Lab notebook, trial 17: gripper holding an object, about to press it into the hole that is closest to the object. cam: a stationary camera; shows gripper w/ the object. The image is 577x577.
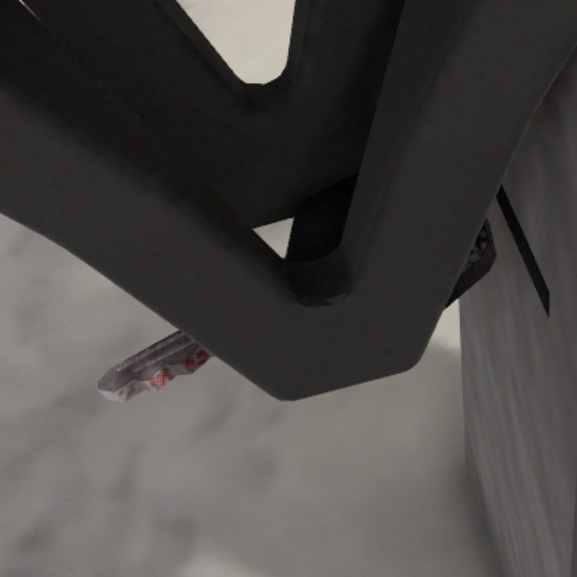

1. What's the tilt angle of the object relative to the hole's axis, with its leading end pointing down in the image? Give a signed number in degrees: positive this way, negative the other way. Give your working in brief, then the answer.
Leading end at (478, 199)
30 mm back along its center line: (222, 329)
If it were straight, that would be at (184, 256)
The difference has a component of 79.8 px down in the image
At about 9.54 px/mm, that's 79.8 / 9.54 = 8.4 mm
Its tail end leans asin(8.4 / 30) = 16° that way, so its leading end points up in the image
=> -16

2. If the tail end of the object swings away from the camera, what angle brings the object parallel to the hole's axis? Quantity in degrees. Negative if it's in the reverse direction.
-14

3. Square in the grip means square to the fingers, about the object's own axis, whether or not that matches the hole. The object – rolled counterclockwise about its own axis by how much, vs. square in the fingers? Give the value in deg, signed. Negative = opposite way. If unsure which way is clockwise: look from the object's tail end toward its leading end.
-1

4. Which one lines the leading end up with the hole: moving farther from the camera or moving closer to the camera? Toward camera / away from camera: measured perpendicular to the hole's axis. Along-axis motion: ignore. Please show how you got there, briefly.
Leading end at (478, 199), hole at (509, 215)
Gap along the axis ≈ 2.4 mm
Pushed straight in, it lands at (501, 194)
Its miss has a component of 3.6 px farther from the camera
Scale that way ≈ 2.09 px/mm
Offset = 3.6 / 2.09 = 1.7 mm
=> closer
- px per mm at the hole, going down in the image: 10.1
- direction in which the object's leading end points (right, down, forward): [0.84, -0.45, -0.30]
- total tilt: 21 degrees
